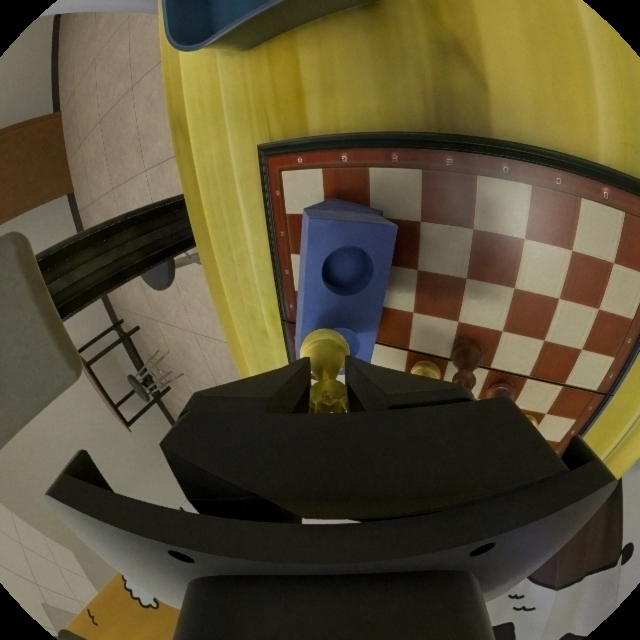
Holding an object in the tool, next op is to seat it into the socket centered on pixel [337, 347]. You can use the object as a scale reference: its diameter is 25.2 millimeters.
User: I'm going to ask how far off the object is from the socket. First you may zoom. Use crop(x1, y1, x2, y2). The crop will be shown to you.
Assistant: crop(250, 250, 440, 440)
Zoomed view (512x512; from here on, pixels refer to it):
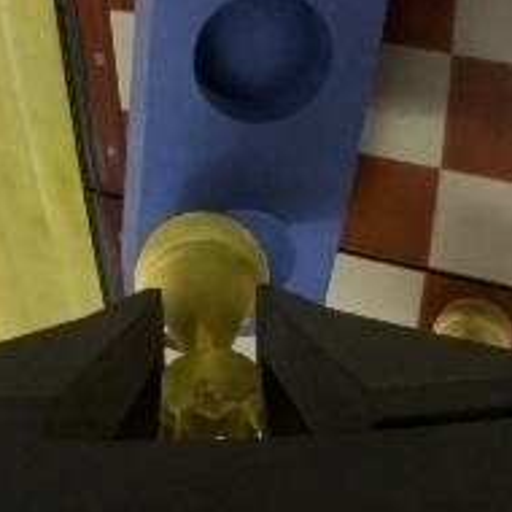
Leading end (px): (199, 258)
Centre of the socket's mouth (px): (236, 263)
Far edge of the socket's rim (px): (249, 308)
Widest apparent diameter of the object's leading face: 120 px
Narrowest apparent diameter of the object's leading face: 94 px
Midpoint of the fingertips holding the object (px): (209, 319)
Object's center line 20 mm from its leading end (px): (206, 328)
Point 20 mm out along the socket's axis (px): (254, 319)
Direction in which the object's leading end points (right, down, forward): [-0.04, -0.54, 0.84]
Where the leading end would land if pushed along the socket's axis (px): (187, 213)

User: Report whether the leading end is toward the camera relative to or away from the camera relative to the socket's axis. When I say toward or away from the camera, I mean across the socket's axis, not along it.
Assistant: Toward

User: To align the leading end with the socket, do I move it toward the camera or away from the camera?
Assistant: Away

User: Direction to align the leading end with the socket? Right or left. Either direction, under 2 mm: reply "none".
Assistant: Right

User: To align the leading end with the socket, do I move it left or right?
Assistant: Right

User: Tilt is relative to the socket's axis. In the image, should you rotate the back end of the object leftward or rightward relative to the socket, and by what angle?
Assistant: Rightward, 6°
